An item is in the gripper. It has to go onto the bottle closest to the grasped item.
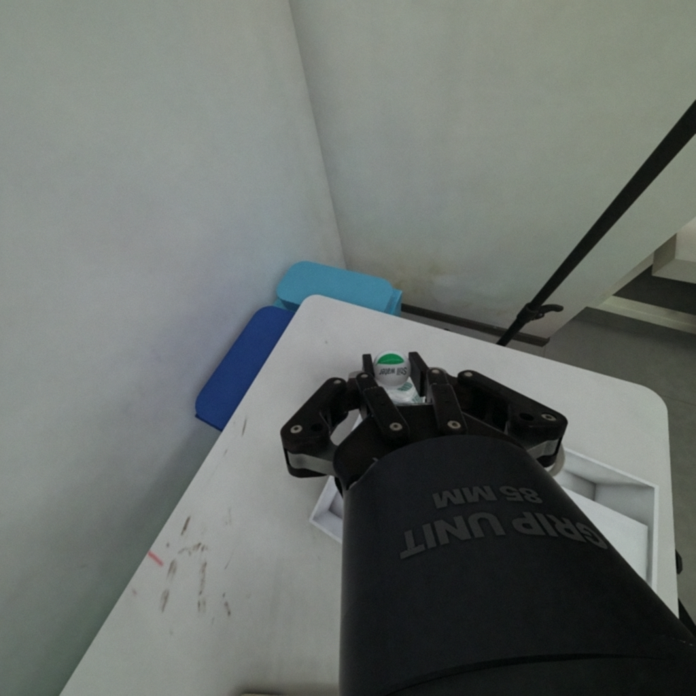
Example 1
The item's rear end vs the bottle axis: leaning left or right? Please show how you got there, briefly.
Leading end at (389, 371)
10 mm back along its center line: (391, 368)
If it were straight, that would be at (389, 367)
The difference has a component of 1.4 px right
At about 1.21 px/mm, that's 1.4 / 1.21 = 1.2 mm
Its rear end leans asin(1.2 / 10) = 7° that way, so its leading end points left
Answer: Right
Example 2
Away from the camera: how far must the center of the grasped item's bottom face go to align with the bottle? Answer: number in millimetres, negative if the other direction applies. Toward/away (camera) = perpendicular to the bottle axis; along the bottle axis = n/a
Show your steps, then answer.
Leading end at (389, 371), bottle at (402, 379)
Gap along the axis ≈ 4.9 mm
Pushed straight on, it lands at (389, 373)
Its miss has a component of 4.5 px farther from the camera
Scale that way ≈ 1.07 px/mm
Offset = 4.5 / 1.07 = 4.2 mm
Answer: -4.2
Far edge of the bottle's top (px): (402, 365)
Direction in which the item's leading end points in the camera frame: [0.05, 0.33, 0.94]
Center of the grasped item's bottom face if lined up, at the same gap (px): (402, 377)
